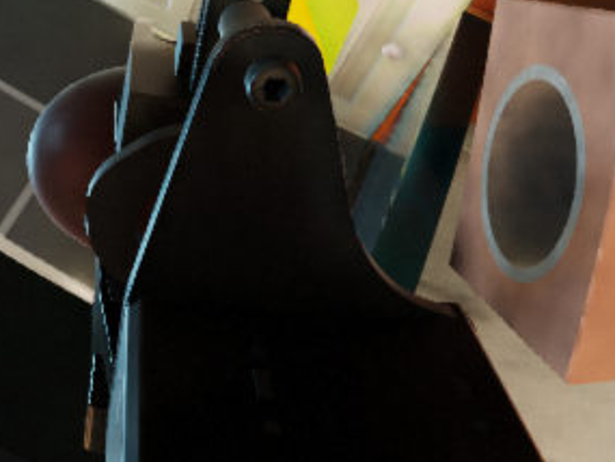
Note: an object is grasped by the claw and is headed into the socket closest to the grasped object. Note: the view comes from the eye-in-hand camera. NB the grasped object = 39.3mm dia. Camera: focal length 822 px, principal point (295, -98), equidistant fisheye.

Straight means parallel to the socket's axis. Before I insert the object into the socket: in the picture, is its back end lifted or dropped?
Dropped
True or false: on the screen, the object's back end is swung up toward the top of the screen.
False
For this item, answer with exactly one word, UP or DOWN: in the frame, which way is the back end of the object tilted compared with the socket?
DOWN
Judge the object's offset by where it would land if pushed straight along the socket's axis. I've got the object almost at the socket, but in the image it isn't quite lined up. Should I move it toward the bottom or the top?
top
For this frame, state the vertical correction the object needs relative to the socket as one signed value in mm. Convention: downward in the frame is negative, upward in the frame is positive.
+2.2 mm
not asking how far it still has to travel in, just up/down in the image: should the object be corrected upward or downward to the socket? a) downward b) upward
b
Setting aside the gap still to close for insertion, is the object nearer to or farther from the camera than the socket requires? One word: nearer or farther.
farther
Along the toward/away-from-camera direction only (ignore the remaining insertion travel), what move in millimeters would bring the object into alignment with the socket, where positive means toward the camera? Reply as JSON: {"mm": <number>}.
{"mm": 3.0}
